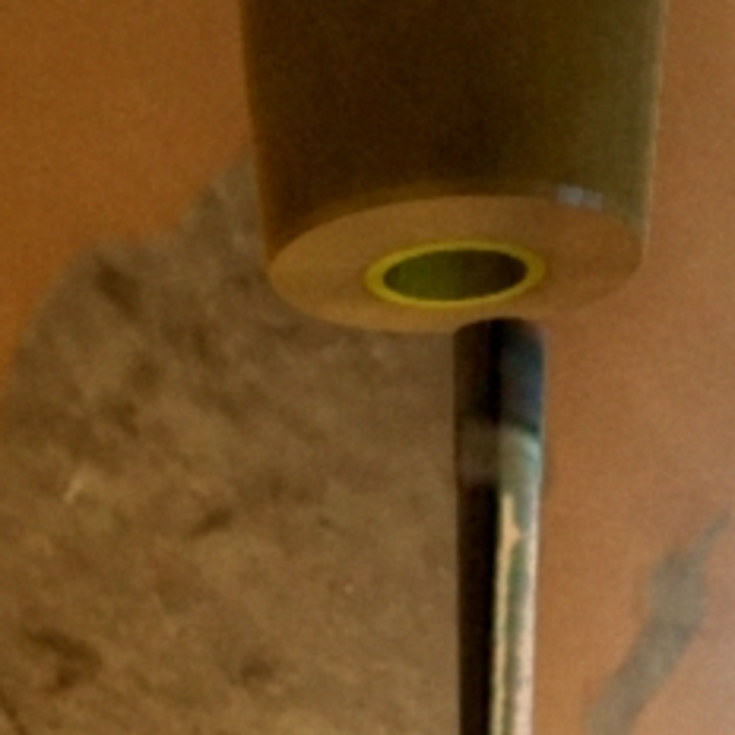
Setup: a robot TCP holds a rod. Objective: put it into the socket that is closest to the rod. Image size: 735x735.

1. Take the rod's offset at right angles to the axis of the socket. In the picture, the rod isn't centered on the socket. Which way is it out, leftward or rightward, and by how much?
Rightward, 3 mm
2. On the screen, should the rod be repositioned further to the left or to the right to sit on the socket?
It should be repositioned further to the left.
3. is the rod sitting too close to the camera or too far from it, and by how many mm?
too close to the camera, 3 mm
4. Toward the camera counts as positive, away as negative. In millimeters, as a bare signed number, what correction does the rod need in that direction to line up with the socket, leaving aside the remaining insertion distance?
-3
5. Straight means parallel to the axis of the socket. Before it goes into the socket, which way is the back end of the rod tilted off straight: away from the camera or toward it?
The back end is tilted 2° toward the camera.
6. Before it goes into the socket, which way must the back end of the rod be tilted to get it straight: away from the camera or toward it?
The back end must be tilted 2° away from the camera.
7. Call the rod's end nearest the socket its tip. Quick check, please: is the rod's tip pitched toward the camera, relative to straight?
No
